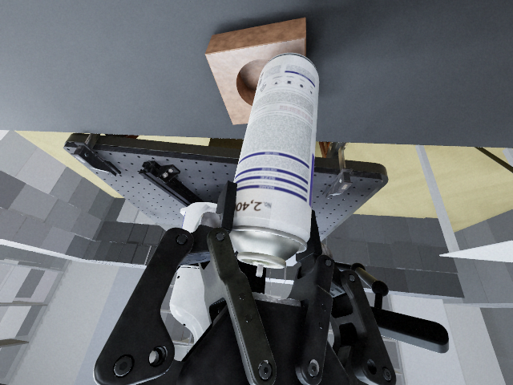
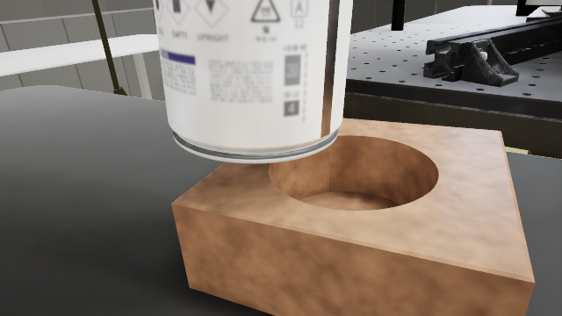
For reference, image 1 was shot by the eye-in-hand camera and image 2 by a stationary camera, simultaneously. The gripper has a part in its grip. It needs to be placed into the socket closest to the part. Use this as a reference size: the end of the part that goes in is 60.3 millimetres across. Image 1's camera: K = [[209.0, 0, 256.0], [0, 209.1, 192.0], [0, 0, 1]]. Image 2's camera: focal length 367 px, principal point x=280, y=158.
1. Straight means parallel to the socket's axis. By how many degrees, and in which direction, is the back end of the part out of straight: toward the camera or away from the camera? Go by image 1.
2.0°, away from the camera
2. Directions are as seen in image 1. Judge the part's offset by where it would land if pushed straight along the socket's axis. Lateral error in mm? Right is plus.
27.8 mm
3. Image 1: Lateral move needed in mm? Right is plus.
-27.8 mm
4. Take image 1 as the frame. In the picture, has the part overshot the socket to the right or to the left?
It has overshot to the right.
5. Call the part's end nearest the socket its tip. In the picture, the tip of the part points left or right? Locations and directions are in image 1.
right
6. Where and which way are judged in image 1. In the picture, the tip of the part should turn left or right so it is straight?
left
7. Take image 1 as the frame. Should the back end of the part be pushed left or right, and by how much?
Right, 3.8°
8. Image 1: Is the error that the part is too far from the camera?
No
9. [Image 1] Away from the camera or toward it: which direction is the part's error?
Toward the camera.
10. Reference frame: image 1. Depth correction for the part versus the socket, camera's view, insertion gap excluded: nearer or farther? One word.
farther
